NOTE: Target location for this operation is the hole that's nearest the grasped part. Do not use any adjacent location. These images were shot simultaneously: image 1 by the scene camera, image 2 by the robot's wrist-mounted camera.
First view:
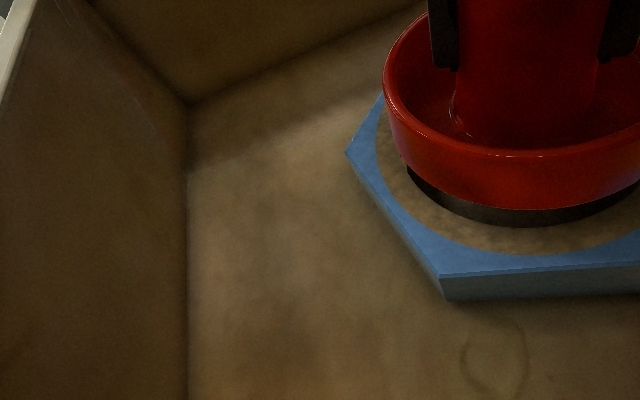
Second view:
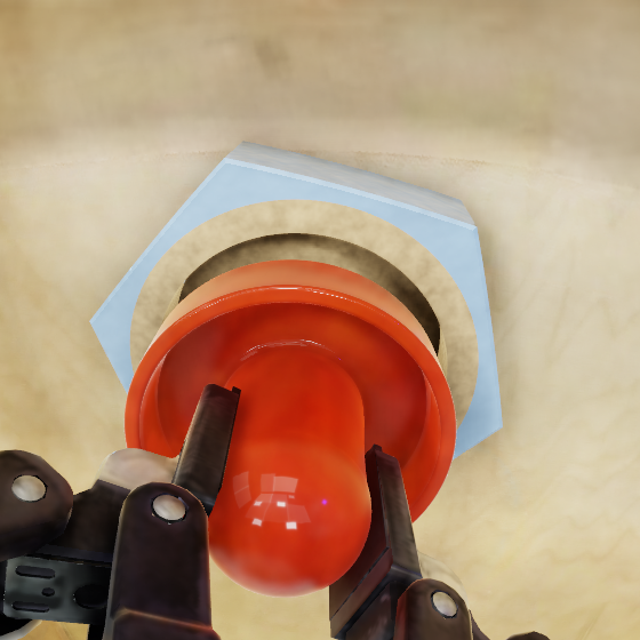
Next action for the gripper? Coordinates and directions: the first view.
Tilt the grasped part's rear end 7.0 degrees towards the camera, pivoting on its leading end. Move the grasped part 3.3 mm away from the camera. Then push it straight in.
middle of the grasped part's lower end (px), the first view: (518, 107)
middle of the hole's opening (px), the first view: (516, 119)
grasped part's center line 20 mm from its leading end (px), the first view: (524, 49)
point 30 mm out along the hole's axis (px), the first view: (521, 46)
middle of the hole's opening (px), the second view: (300, 373)
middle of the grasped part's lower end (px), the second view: (291, 404)
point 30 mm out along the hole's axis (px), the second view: (286, 447)
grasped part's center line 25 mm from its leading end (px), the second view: (287, 463)
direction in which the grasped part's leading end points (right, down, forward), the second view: [0.06, -0.55, 0.83]
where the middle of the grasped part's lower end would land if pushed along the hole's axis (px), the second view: (295, 383)
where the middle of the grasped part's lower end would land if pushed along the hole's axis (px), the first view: (517, 128)

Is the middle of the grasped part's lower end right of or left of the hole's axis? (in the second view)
left

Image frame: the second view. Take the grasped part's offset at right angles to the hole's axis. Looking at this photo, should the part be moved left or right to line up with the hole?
It should be moved right.
